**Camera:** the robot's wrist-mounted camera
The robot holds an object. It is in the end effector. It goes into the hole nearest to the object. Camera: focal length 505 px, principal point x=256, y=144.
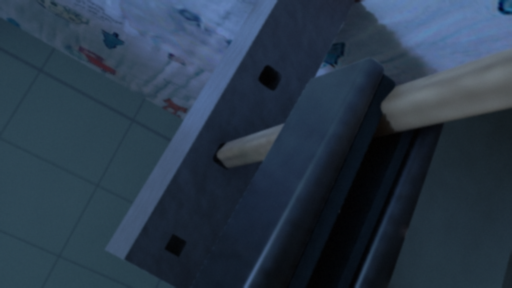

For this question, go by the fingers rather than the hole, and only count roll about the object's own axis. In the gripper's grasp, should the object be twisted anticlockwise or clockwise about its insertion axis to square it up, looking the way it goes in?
Anticlockwise

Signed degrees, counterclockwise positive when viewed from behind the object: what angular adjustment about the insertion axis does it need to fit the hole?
+15

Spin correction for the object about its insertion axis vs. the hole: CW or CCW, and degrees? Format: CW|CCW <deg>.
CCW 15

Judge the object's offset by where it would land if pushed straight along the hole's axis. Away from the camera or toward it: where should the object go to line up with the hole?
Away from it
